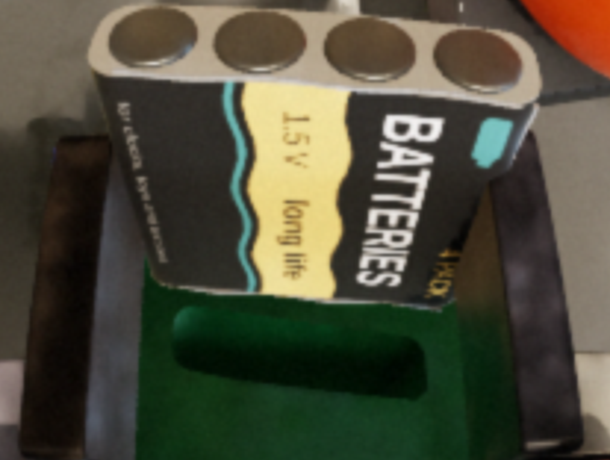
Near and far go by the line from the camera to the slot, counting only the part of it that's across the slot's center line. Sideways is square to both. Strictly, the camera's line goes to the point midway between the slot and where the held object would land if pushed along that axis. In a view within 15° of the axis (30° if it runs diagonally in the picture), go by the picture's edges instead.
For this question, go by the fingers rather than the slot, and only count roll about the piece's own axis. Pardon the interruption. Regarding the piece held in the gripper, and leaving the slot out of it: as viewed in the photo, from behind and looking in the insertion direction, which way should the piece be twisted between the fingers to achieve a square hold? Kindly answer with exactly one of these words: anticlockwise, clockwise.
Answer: anticlockwise
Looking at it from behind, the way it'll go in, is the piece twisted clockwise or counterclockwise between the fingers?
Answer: clockwise
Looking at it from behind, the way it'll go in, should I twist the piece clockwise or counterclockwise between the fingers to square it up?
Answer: counterclockwise
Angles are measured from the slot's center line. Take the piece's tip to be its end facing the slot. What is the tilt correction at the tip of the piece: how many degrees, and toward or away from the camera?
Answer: 9.9° toward the camera
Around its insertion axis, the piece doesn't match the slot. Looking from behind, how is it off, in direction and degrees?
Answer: Clockwise by 3.7°
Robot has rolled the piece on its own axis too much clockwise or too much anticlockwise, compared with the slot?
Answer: clockwise
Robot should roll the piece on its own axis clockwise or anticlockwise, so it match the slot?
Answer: anticlockwise
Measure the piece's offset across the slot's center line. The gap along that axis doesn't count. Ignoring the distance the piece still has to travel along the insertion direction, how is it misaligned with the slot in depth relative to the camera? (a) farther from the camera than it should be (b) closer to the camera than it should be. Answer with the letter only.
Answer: b
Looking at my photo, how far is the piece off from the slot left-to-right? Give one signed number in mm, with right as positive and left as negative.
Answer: -6 mm
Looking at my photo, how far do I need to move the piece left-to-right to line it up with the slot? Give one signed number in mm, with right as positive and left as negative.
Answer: +6 mm
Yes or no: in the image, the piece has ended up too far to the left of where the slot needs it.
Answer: Yes
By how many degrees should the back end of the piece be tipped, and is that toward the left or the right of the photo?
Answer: 11.0°, toward the right.
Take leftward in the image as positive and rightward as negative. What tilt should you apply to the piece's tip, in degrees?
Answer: 11.0°
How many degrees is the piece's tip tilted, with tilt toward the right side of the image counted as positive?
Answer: 11.0°
